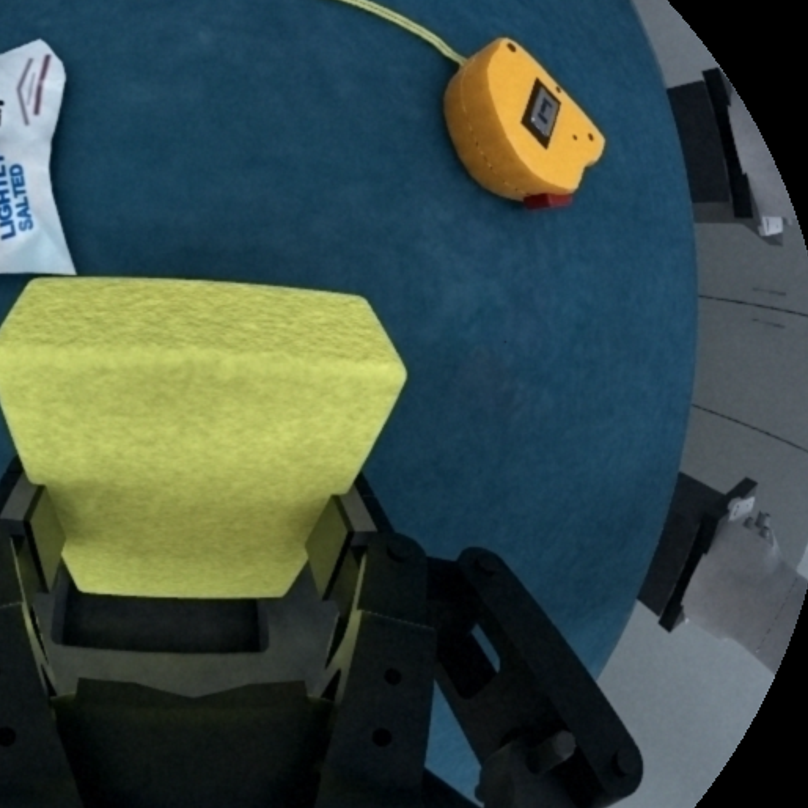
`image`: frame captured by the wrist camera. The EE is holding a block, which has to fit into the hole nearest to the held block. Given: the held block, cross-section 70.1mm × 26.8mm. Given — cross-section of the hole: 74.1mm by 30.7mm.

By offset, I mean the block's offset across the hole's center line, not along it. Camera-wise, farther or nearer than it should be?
Farther
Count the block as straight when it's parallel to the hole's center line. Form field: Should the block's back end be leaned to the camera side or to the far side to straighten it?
The back end should be leaned 2° to the camera side.
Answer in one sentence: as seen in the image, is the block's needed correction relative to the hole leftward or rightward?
Its needed correction is leftward.
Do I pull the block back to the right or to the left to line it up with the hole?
left
